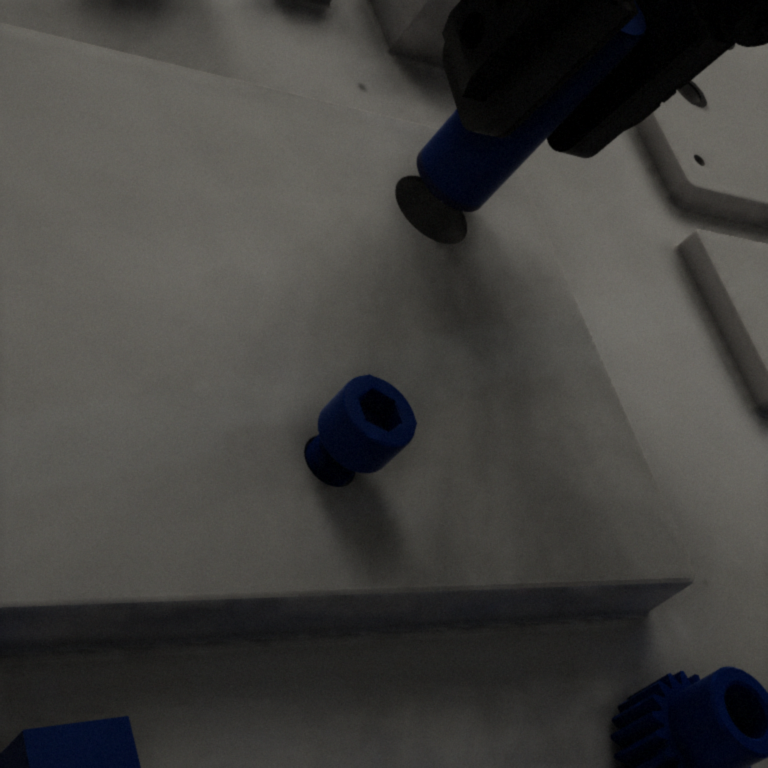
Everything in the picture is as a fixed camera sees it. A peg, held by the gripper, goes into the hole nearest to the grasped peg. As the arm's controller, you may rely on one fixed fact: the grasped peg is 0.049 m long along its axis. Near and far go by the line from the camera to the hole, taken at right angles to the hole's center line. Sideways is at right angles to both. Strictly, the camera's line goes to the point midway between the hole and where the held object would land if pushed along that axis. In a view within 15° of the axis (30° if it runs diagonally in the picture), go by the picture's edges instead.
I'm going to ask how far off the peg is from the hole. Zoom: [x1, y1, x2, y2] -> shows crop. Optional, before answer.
[360, 100, 530, 270]
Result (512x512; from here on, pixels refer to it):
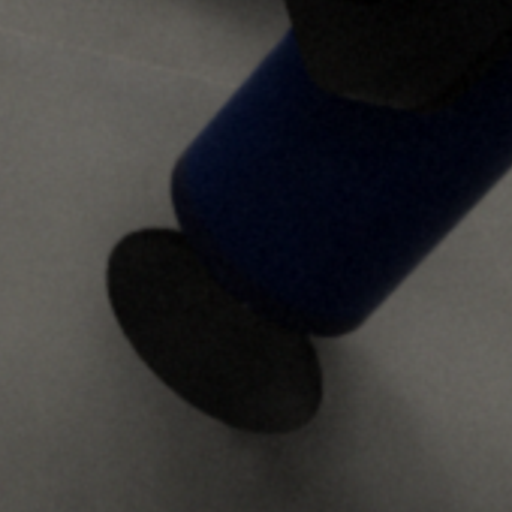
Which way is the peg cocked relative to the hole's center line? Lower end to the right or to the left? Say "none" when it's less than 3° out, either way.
none
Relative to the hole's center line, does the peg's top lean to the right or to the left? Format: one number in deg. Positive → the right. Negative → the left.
1
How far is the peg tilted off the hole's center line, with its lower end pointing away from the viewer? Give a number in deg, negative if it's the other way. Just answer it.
1
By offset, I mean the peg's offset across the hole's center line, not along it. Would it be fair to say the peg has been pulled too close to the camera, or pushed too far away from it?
pushed
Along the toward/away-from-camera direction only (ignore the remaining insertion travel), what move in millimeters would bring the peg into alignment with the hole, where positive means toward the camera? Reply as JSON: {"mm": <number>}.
{"mm": 5}
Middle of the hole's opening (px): (216, 329)
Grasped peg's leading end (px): (268, 242)
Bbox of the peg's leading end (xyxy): [165, 145, 369, 342]
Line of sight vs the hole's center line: 57°
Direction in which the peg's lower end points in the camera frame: [-0.54, 0.53, 0.66]
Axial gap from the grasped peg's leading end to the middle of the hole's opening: 4 mm
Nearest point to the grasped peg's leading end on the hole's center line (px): (253, 289)
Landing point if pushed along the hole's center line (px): (233, 283)
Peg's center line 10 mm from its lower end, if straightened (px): (358, 141)
